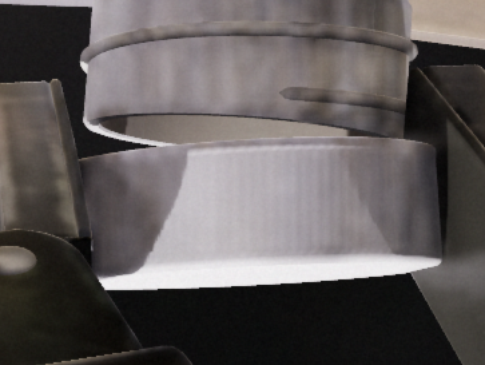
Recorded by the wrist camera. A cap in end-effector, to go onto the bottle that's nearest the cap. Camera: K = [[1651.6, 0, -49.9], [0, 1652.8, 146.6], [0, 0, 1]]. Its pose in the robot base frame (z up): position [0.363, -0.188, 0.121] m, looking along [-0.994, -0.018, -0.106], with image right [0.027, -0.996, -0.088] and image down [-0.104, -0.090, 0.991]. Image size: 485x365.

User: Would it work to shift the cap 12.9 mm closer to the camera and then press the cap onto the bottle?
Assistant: Not yet. That move goes the wrong way. Tilt the cap's back end 8° left, pivoting on its leading end. Move the cap 12.9 mm farther from the camera. Then push it straight on.
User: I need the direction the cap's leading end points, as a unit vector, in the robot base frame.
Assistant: [-0.03, 0.13, -0.99]
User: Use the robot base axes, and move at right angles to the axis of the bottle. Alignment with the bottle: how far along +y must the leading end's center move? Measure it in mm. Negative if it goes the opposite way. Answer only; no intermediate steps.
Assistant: -2.7
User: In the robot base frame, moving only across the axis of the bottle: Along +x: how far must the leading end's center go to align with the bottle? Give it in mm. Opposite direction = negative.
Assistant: -12.6
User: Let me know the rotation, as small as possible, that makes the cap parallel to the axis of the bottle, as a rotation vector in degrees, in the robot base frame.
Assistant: [-7, -2, 0]
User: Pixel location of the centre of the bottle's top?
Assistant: x=240, y=136
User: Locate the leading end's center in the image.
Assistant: x=236, y=165
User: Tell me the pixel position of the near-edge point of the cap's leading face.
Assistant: x=237, y=139
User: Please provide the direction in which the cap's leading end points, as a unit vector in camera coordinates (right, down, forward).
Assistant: [-0.04, -0.99, 0.14]
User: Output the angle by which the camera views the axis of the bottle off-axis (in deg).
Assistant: 83°
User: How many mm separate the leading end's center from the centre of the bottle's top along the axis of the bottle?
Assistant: 4.6 mm
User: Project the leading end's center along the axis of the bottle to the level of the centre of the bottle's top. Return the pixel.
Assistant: x=239, y=120
